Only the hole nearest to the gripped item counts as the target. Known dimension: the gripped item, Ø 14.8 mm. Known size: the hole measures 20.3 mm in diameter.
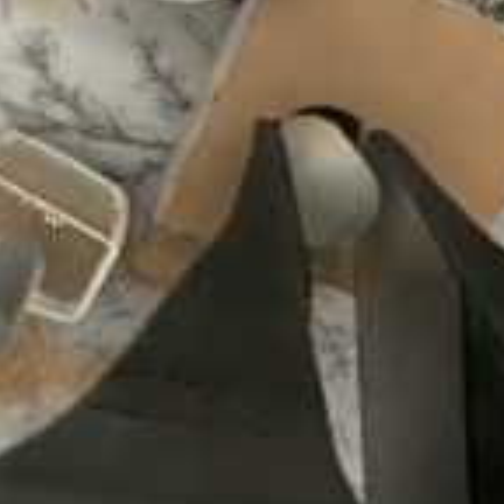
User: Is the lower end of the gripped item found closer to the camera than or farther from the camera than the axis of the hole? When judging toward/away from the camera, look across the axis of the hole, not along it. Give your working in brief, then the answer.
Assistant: Leading end at (306, 156), hole at (319, 158)
Gap along the axis ≈ 1.3 mm
Pushed straight in, it lands at (306, 154)
Its miss has a component of 8.2 px closer to the camera
Scale that way ≈ 5.11 px/mm
Offset = 8.2 / 5.11 = 1.6 mm
So: Closer

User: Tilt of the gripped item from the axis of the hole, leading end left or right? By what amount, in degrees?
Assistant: Left, 3°

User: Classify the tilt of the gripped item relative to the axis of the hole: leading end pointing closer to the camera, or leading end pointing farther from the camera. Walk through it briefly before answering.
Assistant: Leading end at (306, 156)
20 mm back along its center line: (321, 185)
If it were straight, that would be at (319, 204)
The difference has a component of 16.9 px closer to the camera
At about 5.82 px/mm, that's 16.9 / 5.82 = 2.9 mm
Its tail end leans asin(2.9 / 20) = 8° that way, so its leading end points farther from the camera
So: Farther
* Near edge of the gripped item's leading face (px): (295, 117)
